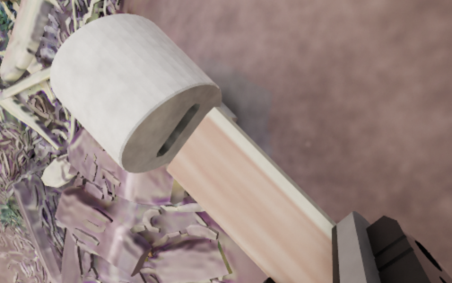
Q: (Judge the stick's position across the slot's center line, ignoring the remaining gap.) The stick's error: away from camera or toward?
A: Toward the camera.
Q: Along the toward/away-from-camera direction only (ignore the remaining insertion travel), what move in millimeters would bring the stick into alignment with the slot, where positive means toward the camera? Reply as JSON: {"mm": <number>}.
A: {"mm": -17.7}
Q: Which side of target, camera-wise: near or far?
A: Near.
